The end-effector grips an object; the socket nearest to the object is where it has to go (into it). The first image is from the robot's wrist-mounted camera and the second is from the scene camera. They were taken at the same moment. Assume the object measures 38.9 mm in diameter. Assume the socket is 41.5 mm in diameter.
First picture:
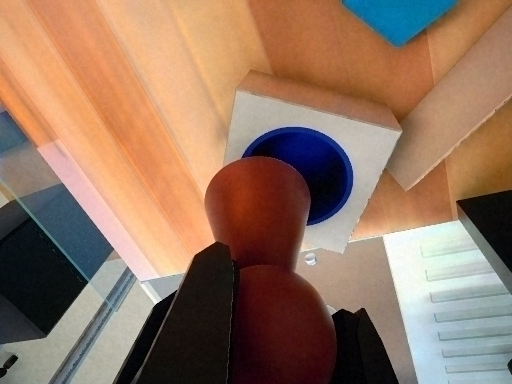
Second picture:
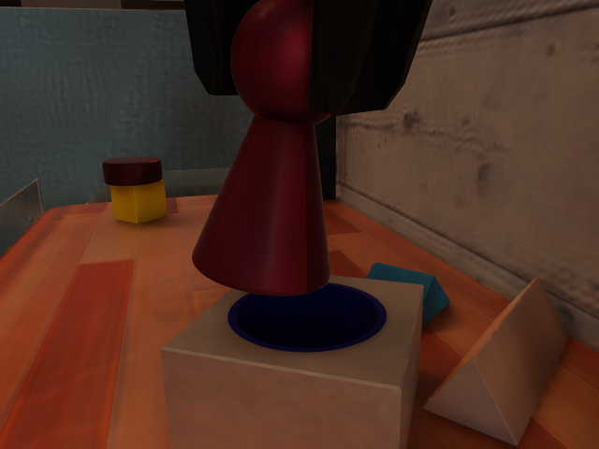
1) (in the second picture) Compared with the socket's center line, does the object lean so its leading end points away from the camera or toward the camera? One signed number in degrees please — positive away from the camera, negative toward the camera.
1

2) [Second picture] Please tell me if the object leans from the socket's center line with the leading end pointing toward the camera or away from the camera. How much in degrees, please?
Away, 1°

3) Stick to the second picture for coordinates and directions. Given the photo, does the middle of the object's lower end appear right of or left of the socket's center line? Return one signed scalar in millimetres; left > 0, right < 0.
12.6

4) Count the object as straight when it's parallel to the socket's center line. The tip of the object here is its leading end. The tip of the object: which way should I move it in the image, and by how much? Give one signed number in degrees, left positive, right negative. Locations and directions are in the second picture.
-11°

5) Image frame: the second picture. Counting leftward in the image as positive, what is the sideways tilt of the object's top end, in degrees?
-11°

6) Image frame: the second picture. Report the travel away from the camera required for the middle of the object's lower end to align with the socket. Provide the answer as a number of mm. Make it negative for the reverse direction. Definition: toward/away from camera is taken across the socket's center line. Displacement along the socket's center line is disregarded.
0.1
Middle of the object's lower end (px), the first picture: (257, 202)
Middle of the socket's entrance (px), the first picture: (293, 181)
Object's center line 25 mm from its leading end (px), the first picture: (260, 247)
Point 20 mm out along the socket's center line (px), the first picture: (290, 210)
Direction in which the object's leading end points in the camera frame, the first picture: [-0.03, -0.53, 0.85]
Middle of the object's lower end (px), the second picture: (261, 267)
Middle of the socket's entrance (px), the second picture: (306, 311)
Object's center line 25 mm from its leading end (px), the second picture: (275, 181)
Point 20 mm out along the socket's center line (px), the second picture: (306, 245)
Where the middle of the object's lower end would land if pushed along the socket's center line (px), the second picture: (263, 312)
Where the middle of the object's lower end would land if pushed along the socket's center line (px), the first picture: (262, 183)

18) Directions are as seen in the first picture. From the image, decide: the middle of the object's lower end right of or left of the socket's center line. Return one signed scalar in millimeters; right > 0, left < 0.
-12.1

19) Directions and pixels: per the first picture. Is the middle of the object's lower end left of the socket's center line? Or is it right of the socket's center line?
Left
